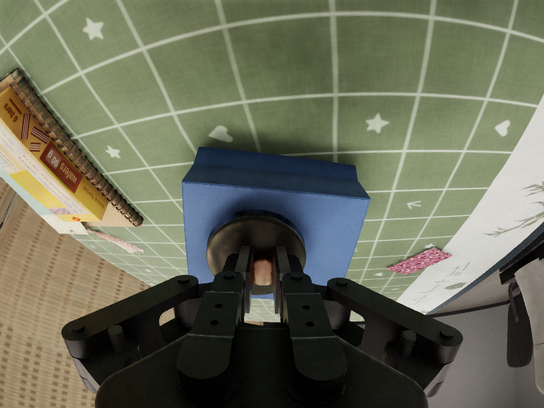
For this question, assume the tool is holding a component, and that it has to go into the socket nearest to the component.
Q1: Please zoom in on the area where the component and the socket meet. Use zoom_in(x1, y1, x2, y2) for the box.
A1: zoom_in(160, 130, 370, 340)
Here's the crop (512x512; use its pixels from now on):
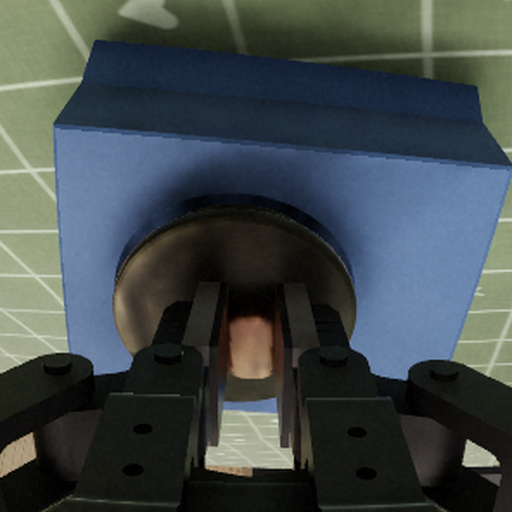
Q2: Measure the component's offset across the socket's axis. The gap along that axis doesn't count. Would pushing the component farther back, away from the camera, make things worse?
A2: No
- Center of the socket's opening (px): [234, 298]
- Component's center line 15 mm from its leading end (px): [234, 322]
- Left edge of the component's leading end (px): [140, 279]
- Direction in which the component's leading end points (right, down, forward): [-0.02, -0.48, 0.88]
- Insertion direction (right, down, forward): [-0.01, -0.47, 0.88]
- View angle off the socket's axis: 38°
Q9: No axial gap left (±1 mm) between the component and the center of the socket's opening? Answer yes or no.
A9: Yes
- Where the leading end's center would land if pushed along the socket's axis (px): [235, 284]
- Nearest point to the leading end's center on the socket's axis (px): [234, 299]
